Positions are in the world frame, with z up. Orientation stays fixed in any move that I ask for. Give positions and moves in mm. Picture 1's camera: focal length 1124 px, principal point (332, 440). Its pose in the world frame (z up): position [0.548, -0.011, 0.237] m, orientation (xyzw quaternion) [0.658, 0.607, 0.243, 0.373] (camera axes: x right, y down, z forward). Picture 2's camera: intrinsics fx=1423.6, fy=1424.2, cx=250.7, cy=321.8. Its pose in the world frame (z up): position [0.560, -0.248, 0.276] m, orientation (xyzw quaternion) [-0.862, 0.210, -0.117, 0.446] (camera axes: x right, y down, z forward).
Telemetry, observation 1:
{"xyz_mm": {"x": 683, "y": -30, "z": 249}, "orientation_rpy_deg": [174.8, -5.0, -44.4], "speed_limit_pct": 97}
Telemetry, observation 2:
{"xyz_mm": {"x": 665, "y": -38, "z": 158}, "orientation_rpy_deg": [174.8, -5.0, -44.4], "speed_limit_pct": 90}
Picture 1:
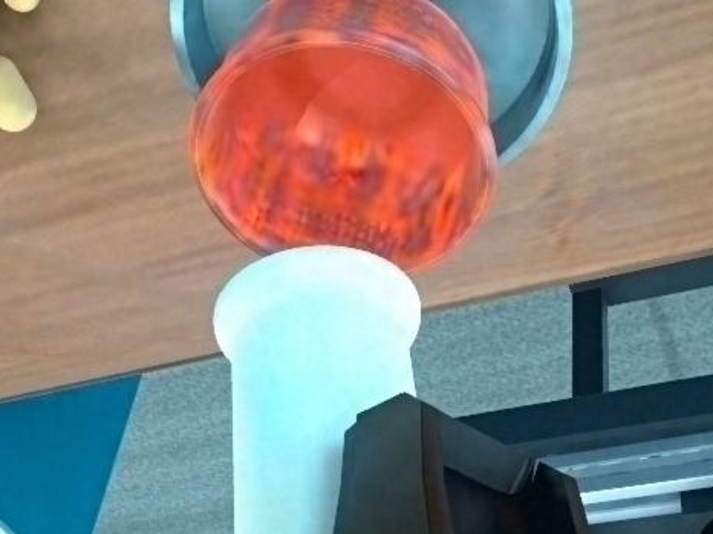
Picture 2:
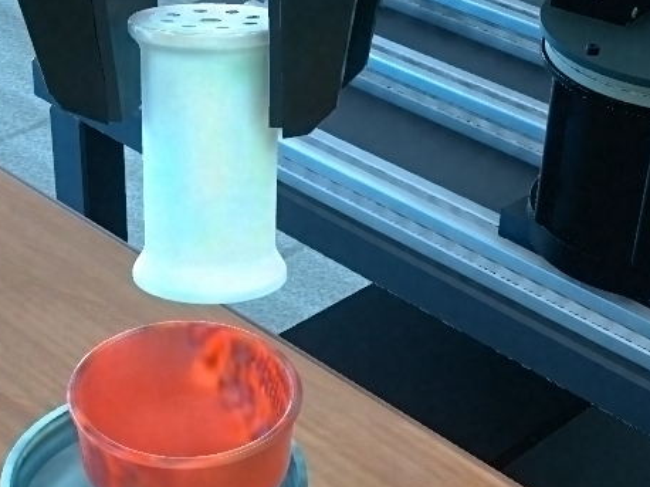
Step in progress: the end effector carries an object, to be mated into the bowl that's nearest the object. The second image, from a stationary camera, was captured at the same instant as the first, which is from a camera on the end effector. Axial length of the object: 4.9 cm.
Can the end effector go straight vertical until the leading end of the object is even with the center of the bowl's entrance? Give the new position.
{"x": 665, "y": -38, "z": 133}
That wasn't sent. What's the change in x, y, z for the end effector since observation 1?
{"x": -18, "y": -8, "z": -91}
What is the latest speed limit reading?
90%
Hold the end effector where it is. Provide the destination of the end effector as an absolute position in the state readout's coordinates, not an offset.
{"x": 665, "y": -38, "z": 158}
